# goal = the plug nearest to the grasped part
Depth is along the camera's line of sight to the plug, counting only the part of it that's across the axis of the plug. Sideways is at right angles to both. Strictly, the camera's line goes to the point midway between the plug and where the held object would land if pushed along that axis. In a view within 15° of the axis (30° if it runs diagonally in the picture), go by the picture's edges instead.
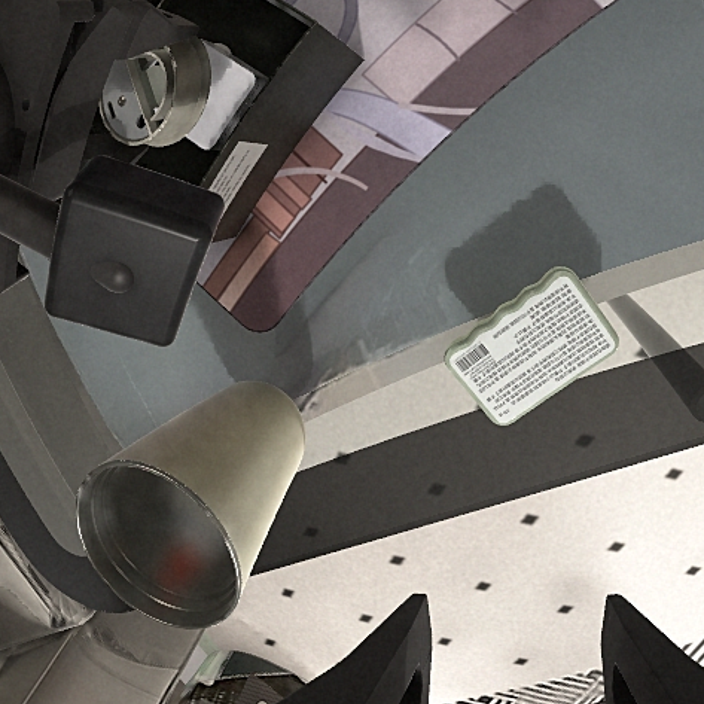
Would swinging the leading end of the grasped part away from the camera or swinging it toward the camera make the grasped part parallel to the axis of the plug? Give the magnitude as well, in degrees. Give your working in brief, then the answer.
If it were straight, the grasped part would be seen about 37° from end-on
It's seen about 43° from end-on
Its tail end leans 43 - 37 = 6° away from the camera, so its leading end points toward the camera
=> 6° away
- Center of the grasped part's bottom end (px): [164, 85]
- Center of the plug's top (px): [197, 91]
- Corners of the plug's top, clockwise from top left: [188, 31], [260, 77], [209, 154], [141, 106]
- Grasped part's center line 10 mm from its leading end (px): [149, 87]
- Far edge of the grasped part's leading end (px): [123, 77]
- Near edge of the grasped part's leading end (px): [210, 96]
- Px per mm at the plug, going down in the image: 2.0
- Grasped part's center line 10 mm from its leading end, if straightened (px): [151, 83]
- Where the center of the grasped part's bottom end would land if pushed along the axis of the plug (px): [200, 93]
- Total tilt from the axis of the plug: 13°
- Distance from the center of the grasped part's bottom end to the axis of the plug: 2.2 mm
